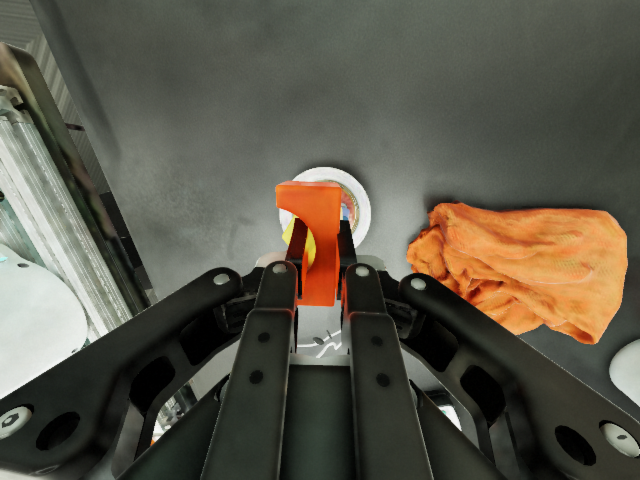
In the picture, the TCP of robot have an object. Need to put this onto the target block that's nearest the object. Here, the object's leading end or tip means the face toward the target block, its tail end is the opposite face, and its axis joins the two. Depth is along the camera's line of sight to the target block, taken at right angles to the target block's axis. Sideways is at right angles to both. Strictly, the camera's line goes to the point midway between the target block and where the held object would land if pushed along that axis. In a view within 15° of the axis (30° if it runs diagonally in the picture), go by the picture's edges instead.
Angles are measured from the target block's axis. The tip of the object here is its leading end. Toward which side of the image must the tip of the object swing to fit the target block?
Right

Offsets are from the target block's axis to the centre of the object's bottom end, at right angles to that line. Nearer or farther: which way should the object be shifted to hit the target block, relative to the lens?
Farther

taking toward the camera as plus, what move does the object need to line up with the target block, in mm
-5.3 mm
